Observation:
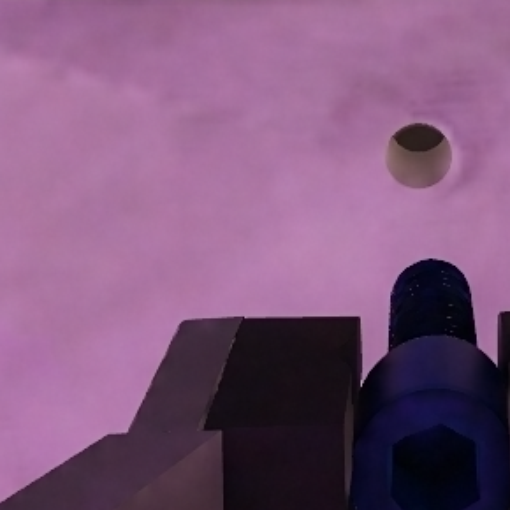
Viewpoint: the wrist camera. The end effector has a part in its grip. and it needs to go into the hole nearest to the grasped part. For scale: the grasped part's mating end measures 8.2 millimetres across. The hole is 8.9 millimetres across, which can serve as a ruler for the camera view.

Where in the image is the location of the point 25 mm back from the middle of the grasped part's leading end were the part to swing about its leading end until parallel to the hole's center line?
(434, 465)

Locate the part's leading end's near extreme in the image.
(430, 255)

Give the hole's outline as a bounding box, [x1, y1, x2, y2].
[386, 124, 451, 187]

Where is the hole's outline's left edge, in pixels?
(385, 156)

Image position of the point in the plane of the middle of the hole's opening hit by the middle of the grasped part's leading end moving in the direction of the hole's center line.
(428, 164)

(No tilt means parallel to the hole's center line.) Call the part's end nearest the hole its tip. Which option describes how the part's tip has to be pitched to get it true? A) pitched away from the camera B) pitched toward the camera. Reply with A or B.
B

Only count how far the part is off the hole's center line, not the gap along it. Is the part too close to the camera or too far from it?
Too far

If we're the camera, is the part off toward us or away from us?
away from us

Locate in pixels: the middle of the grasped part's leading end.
(430, 296)

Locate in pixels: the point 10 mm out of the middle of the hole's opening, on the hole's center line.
(418, 184)

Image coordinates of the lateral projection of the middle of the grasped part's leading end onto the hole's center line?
(417, 284)

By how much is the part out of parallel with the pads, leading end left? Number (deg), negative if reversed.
0

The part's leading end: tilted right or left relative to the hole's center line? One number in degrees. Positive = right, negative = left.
0

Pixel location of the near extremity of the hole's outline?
(418, 123)

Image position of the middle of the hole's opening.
(418, 156)
